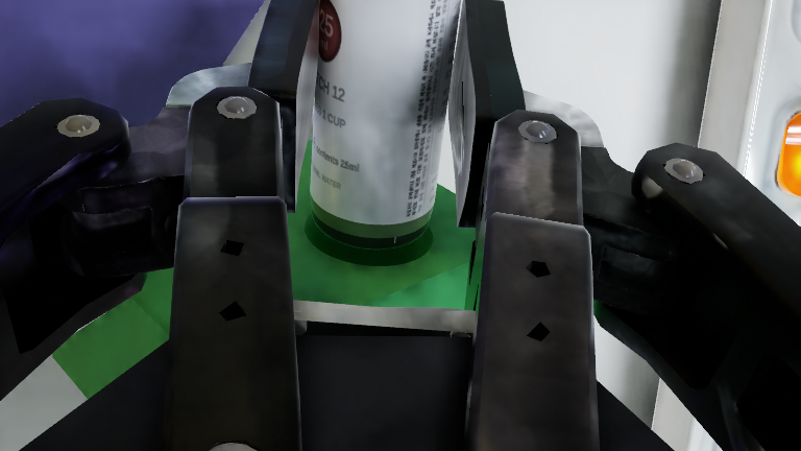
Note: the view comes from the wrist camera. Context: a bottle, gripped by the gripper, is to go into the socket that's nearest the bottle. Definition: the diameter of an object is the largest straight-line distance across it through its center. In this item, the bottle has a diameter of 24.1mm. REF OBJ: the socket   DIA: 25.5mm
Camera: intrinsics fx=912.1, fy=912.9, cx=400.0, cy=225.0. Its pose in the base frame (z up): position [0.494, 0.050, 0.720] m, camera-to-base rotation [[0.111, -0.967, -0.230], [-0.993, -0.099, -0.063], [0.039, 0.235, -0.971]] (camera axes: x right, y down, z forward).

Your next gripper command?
Move the bottle 0.6 mm towards the camera. Then push it straight in.
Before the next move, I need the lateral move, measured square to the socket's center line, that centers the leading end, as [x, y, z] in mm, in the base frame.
[-0.2, 0.0, 0.6]
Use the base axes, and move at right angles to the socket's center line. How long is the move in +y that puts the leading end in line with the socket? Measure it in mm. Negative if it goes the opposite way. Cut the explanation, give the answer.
0.0
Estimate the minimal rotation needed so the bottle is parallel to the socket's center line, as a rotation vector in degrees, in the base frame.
[0, 2, -1]
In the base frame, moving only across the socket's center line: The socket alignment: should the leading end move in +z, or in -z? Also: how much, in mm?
0.6 mm +z
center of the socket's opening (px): (369, 231)
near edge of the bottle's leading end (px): (366, 254)
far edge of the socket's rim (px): (372, 201)
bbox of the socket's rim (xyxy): [304, 200, 433, 266]
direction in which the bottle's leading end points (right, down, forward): [-0.10, 0.85, 0.52]
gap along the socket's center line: 1.6 mm
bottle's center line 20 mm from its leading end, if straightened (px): (380, 129)
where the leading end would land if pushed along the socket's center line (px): (369, 229)
